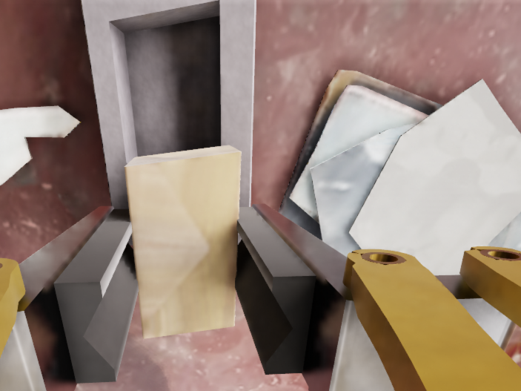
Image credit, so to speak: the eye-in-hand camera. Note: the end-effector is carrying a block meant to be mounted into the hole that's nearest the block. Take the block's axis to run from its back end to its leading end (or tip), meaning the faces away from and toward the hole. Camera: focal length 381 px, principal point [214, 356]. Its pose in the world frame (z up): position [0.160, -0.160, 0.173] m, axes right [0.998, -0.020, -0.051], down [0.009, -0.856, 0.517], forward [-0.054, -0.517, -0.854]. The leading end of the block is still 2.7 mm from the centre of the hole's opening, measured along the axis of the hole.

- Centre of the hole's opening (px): [170, 119]
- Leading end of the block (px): [184, 231]
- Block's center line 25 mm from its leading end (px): [186, 252]
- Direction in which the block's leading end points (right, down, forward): [-0.08, -0.53, 0.85]
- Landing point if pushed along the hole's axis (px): [185, 229]
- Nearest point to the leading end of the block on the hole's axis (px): [169, 119]
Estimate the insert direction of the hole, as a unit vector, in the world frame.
[0.00, 0.00, -1.00]
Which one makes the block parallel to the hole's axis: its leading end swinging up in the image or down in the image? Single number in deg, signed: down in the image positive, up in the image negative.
+0.8
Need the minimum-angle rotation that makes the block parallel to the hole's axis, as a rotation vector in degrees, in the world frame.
[-1, -8, 0]
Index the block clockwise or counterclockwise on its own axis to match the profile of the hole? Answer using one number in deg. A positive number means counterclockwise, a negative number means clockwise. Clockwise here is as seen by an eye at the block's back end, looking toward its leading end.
+1.4
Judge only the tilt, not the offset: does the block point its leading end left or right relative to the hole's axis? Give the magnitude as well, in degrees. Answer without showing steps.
Left, 7.6 deg
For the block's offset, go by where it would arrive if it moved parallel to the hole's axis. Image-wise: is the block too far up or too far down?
Too far down
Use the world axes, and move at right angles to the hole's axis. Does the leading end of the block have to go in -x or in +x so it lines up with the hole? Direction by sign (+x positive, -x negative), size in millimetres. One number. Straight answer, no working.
-2.7
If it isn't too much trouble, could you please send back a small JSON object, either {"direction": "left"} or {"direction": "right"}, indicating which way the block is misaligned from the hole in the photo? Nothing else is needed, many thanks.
{"direction": "right"}
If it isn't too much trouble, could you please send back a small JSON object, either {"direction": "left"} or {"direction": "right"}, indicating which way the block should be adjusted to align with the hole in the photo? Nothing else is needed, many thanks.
{"direction": "left"}
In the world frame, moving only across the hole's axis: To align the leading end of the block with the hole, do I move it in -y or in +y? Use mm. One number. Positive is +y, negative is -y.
+33.6
